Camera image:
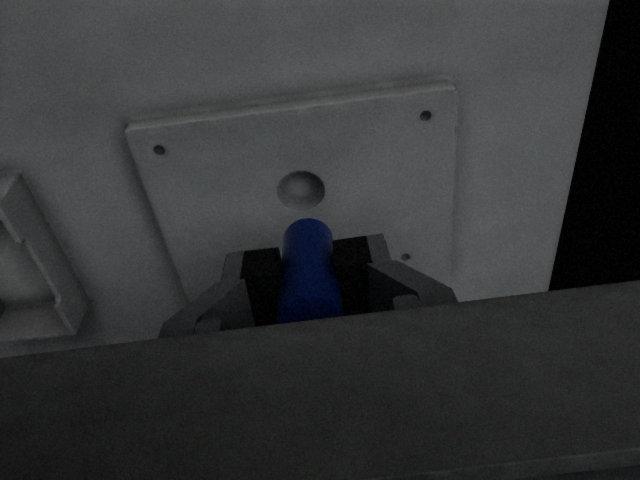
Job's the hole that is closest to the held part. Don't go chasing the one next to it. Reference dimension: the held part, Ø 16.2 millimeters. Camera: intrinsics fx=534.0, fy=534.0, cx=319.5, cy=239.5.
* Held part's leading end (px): x=308, y=241
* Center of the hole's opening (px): x=300, y=191
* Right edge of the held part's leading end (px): x=333, y=240
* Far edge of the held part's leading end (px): x=309, y=263
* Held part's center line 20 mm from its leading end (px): x=309, y=269
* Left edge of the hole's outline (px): x=277, y=193
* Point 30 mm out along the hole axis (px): x=303, y=243
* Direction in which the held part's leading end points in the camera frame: [-0.03, -0.40, 0.91]
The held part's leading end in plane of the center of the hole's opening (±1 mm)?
No
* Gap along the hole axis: 29 mm
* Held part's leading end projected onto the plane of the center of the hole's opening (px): x=305, y=192
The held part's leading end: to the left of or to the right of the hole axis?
Right
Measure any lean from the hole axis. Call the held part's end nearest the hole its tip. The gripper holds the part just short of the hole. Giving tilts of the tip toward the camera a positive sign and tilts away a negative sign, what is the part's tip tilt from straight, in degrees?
-15°
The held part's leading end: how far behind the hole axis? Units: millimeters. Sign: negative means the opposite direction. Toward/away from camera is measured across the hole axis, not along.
0
